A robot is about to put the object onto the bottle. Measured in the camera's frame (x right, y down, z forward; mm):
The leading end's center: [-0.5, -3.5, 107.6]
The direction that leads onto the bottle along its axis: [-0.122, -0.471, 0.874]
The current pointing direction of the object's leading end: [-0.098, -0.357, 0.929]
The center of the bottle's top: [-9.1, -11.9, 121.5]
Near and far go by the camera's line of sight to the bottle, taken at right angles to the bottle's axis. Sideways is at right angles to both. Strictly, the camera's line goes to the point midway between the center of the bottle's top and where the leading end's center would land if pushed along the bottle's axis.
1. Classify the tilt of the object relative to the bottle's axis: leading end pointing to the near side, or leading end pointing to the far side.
far side

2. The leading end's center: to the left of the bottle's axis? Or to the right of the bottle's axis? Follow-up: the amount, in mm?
right, 6.4 mm

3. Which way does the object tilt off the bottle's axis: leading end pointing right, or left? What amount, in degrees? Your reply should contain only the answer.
0 deg

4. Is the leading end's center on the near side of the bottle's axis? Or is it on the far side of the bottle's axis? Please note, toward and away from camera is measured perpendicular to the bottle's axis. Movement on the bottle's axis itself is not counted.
far side
